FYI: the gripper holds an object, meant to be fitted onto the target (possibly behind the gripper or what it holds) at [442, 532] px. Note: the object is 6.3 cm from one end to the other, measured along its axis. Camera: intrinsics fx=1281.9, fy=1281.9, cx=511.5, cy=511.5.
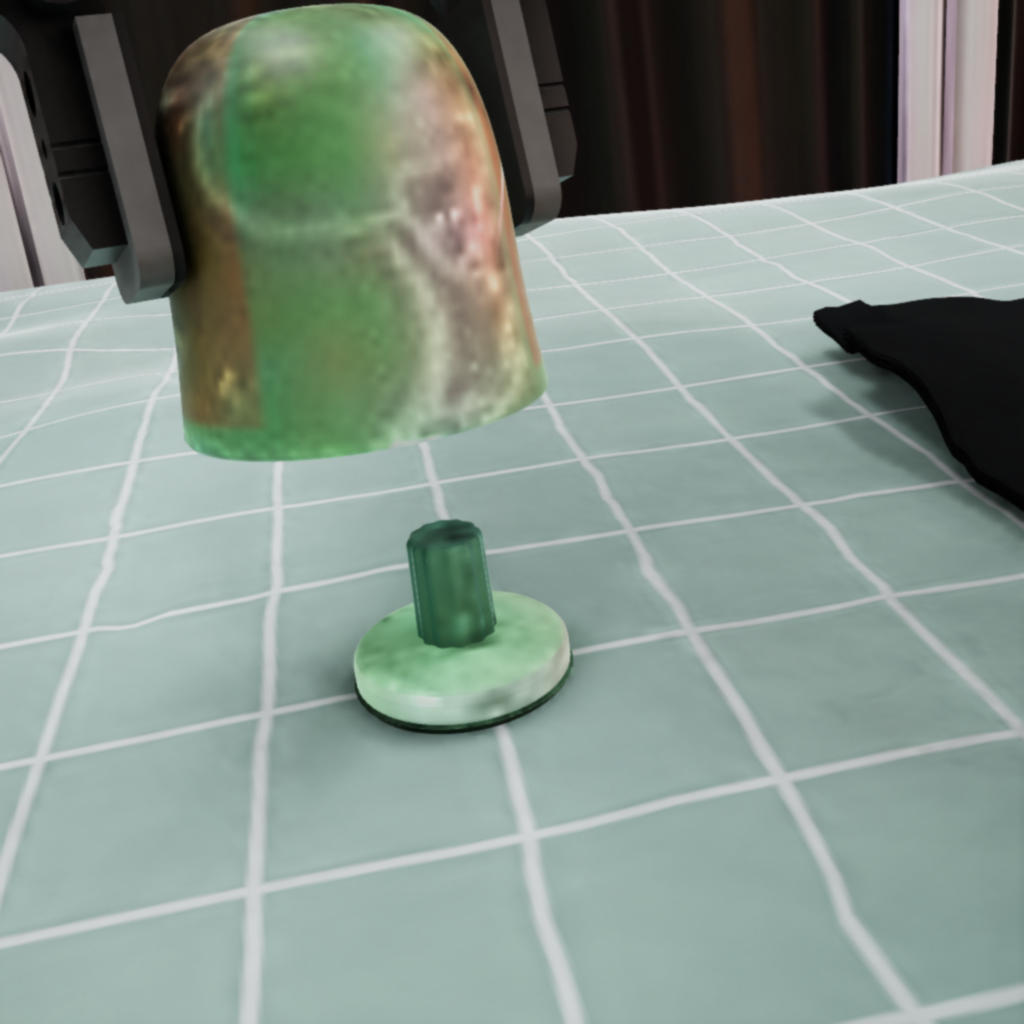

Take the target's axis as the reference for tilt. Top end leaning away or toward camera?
away
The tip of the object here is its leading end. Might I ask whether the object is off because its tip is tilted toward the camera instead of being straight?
Yes
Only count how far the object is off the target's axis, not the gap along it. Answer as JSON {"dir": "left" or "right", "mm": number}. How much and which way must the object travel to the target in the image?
{"dir": "right", "mm": 9}
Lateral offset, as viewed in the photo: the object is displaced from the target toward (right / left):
Left
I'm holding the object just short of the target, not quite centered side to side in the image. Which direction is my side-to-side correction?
Rightward.
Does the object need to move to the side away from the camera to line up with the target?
No
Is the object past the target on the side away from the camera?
Yes
